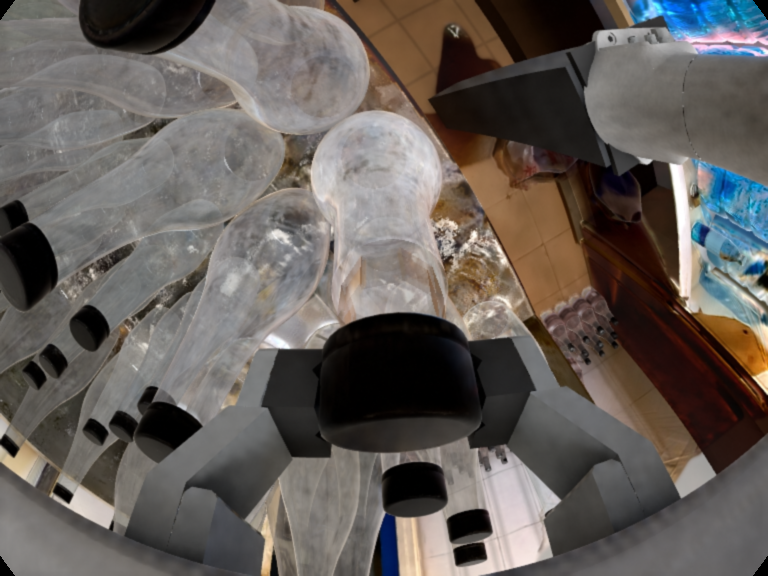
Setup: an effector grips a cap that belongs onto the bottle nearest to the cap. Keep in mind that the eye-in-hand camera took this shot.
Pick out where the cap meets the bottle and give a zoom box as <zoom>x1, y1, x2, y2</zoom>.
<zoom>310, 210, 570, 470</zoom>
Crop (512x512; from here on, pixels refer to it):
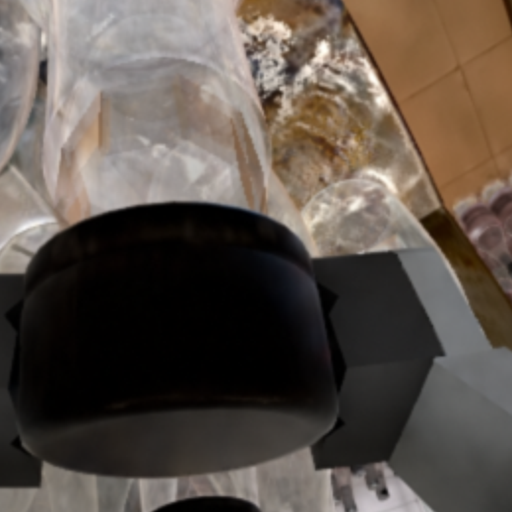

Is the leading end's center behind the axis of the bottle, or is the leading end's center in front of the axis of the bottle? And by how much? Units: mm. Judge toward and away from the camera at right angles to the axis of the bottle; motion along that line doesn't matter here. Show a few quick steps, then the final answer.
Leading end at [168, 285], bottle at [165, 225]
Gap along the axis ≈ 6.6 mm
Pushed straight on, it lands at [164, 246]
Its miss has a component of 21.5 px away from the viewer
Scale that way ≈ 7.1 px/mm
Offset = 21.5 / 7.1 = 3.0 mm
So: 3.0 mm behind

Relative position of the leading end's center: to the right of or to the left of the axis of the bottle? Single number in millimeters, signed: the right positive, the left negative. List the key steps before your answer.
Leading end at [168, 285], bottle at [165, 225]
Gap along the axis ≈ 6.6 mm
Pushed straight on, it lands at [164, 246]
Its miss has a component of 2.9 px to the left
Scale that way ≈ 8.97 px/mm
Offset = 2.9 / 8.97 = 0.3 mm
So: -0.3

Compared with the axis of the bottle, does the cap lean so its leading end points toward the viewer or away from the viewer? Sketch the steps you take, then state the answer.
Leading end at [168, 285]
10 mm back along its center line: [174, 374]
If it were straight, that would be at [175, 356]
The difference has a component of 22.2 px away from the viewer
At about 6.77 px/mm, that's 22.2 / 6.77 = 3.3 mm
Its back end leans asin(3.3 / 10) = 19° that way, so its leading end points toward the viewer
So: toward

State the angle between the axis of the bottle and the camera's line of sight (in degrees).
37
